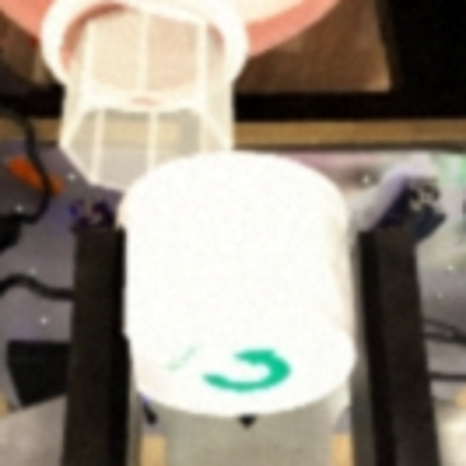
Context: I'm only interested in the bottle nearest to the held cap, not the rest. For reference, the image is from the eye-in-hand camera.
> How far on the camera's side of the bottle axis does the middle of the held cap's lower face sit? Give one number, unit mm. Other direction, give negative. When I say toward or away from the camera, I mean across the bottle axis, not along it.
2
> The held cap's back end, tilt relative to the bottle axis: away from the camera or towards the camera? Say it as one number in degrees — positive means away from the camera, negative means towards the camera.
-1
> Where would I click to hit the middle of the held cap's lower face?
(232, 220)
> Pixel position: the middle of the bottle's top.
(146, 147)
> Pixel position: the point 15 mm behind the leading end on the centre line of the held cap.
(233, 314)
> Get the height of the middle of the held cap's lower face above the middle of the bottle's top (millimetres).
14
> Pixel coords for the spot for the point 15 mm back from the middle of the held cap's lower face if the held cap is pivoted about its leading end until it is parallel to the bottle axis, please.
(233, 315)
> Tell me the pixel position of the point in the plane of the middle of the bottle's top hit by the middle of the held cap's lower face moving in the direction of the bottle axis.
(231, 138)
